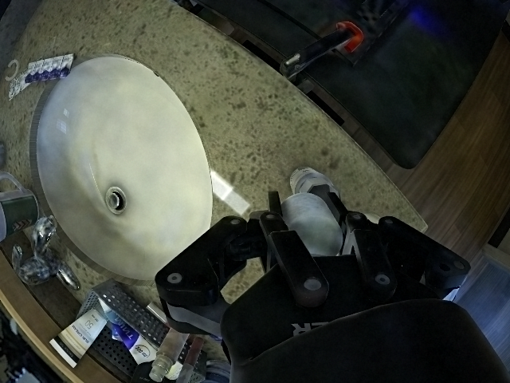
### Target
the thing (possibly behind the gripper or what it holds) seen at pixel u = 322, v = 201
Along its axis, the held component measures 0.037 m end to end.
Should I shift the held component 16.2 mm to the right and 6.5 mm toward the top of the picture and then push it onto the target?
Not yet. Swing the held component's tail end 3° to the left and 10° toward the top of the picture, pivoting on its leading end. Then make that move, and push it straight on.

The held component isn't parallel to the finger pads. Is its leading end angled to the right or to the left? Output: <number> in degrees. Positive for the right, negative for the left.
1
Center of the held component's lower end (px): (302, 215)
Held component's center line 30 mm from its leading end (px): (310, 238)
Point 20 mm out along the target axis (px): (328, 208)
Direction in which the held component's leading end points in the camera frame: [0.03, -0.33, 0.94]

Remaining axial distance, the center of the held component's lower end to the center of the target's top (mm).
Unclear at this size: roughly 9 to 28 mm. A closer look would help.
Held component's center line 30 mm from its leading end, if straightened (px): (308, 229)
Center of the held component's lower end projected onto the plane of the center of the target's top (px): (300, 209)
